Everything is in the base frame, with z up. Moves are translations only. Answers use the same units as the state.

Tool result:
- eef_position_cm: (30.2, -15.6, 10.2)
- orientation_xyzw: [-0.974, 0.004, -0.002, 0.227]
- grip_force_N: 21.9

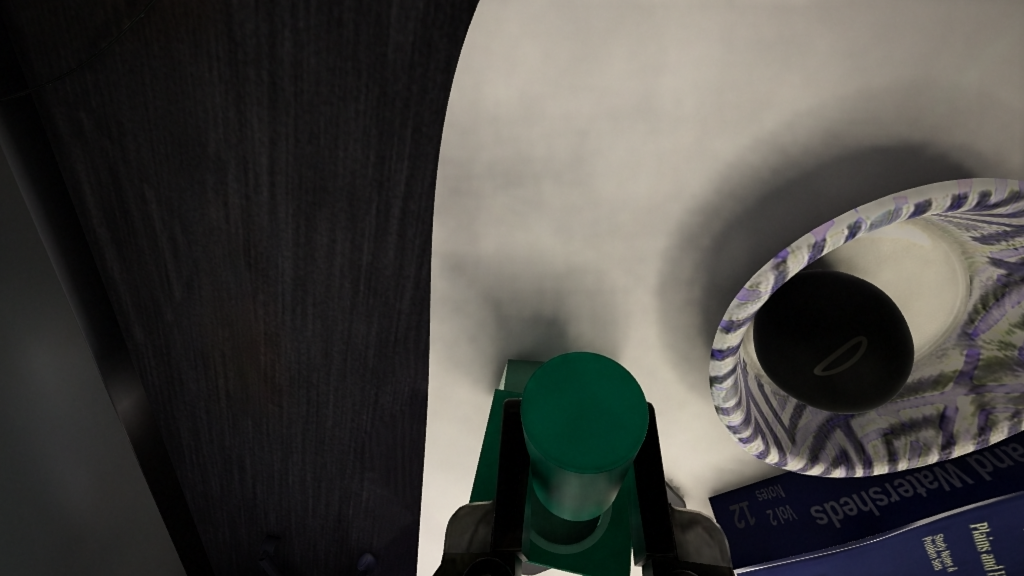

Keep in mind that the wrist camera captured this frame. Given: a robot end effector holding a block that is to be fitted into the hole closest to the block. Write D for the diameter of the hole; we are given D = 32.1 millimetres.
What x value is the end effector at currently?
30.2 cm
